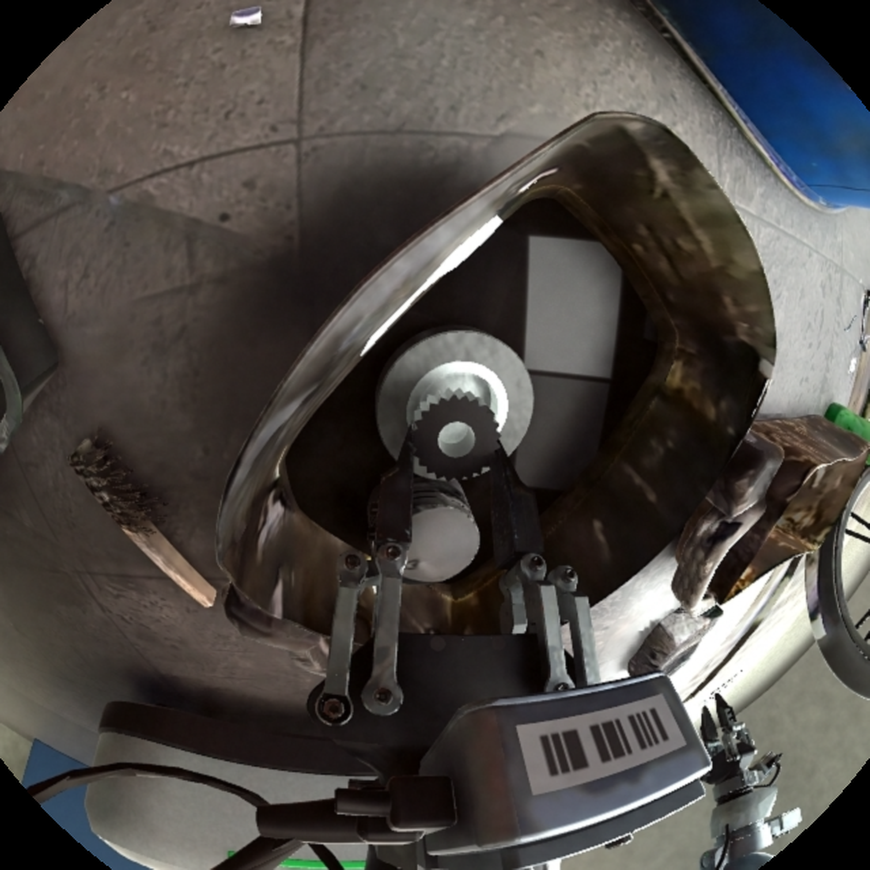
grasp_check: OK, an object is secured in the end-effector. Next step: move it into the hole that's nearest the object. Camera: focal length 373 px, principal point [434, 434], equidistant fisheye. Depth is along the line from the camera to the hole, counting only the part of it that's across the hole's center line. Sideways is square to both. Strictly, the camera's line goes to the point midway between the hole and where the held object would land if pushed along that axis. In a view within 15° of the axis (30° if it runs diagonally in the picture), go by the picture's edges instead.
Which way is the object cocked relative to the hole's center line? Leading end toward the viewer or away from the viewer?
away

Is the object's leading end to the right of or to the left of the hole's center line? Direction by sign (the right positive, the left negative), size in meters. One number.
-0.0069

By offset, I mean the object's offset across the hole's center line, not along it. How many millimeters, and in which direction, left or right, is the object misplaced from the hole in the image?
6.9 mm, left

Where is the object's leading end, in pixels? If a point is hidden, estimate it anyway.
[451, 427]

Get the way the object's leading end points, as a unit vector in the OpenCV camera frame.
[-0.06, -0.27, 0.96]

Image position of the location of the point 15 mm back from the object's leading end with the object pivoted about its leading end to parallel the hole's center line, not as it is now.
[458, 441]

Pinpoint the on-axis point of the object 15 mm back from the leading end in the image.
[455, 436]

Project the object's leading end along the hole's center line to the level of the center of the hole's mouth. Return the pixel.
[445, 414]

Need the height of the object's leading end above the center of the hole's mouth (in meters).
0.0159 m

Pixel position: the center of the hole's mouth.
[458, 411]
